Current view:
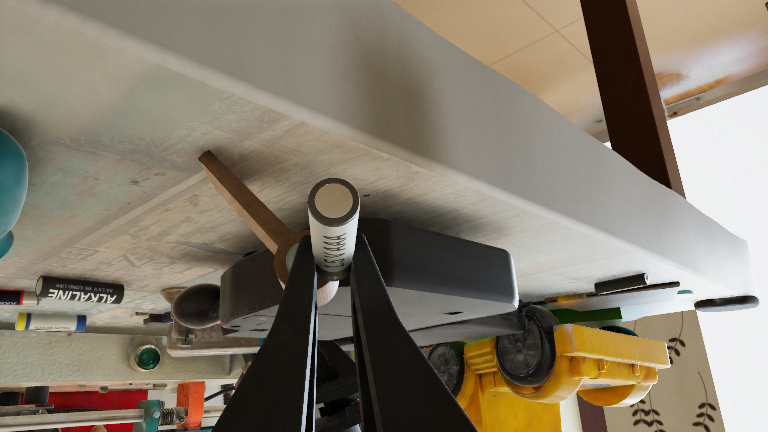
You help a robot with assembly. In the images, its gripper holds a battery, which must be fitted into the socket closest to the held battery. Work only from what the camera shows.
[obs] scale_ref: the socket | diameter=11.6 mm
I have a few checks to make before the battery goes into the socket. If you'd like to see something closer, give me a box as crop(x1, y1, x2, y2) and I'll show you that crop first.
crop(240, 190, 440, 390)
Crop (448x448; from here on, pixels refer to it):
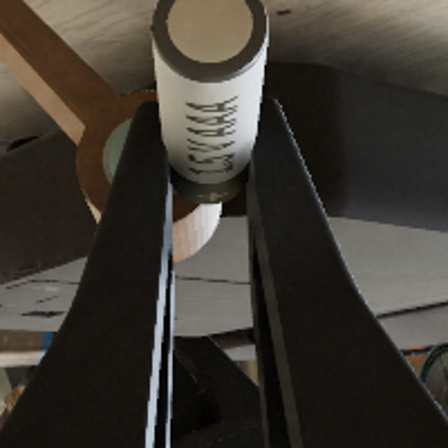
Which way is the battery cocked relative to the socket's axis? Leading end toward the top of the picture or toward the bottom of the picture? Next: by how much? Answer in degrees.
2.7° down
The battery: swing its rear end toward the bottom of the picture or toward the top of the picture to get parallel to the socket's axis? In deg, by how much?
2.7° down
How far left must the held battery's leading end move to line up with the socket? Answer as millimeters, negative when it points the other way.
9.6
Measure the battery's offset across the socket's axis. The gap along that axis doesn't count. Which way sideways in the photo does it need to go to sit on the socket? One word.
left
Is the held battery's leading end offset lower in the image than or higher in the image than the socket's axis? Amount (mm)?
9.7 mm lower
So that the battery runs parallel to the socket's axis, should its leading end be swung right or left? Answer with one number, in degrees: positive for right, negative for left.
0.7
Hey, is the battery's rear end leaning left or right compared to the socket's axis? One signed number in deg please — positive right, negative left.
0.7
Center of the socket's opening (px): (148, 158)
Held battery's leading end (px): (208, 168)
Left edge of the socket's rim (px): (108, 157)
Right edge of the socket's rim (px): (187, 158)
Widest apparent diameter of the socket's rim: 79 px
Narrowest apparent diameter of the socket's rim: 75 px
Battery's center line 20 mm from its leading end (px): (209, 113)
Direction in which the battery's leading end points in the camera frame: [-0.09, 0.37, 0.93]
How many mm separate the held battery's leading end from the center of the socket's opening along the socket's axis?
Unclear from nearly end-on: about 20 to 39 mm. A side view would settle it.
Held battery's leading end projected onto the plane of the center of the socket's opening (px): (211, 224)
